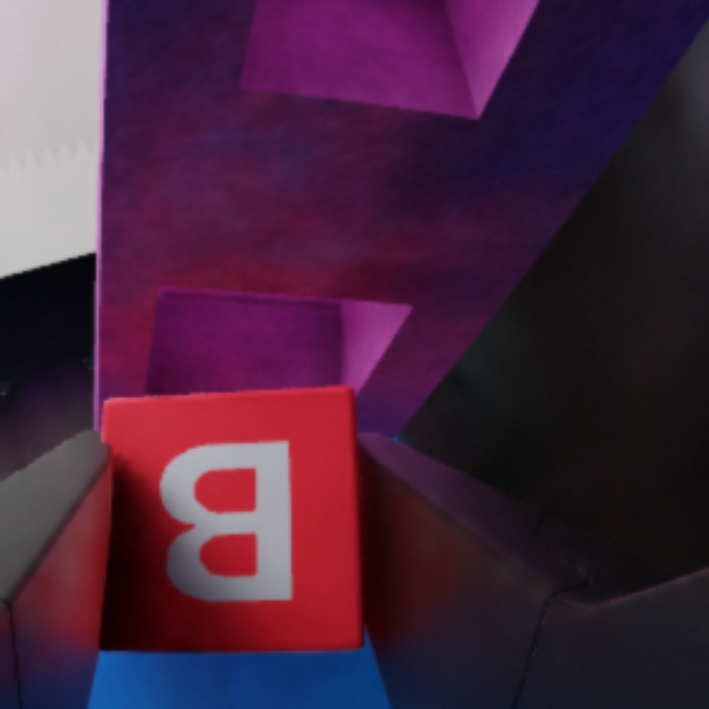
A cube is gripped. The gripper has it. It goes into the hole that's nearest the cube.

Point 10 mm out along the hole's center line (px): (268, 424)
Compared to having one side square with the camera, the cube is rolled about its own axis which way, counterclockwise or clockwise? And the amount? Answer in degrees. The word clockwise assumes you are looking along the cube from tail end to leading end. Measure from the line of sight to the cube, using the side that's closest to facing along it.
7° counterclockwise
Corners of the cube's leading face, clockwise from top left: (101, 397), (354, 383), (353, 446), (155, 455)
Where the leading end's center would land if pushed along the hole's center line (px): (240, 361)
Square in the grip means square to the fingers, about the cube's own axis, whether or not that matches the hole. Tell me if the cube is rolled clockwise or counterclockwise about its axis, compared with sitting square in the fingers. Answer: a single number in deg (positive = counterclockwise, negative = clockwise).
13
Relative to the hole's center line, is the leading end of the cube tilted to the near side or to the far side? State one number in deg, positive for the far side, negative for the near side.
-7
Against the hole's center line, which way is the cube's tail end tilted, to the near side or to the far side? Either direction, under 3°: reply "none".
Far side
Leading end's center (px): (241, 424)
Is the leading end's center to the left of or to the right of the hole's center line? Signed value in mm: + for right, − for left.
-3.5
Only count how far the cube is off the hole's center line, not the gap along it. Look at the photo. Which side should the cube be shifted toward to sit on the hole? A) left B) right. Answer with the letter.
B
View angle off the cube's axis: 74°
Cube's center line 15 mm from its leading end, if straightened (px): (242, 534)
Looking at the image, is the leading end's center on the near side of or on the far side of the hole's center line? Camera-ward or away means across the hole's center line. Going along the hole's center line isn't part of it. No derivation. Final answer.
Far side
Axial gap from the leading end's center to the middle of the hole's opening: 9.4 mm
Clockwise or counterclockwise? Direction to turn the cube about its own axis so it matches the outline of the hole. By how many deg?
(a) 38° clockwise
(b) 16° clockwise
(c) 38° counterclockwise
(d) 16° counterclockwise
b
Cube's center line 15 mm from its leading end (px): (242, 537)
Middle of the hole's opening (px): (266, 356)
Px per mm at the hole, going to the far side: 3.4
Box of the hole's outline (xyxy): [143, 285, 414, 409]
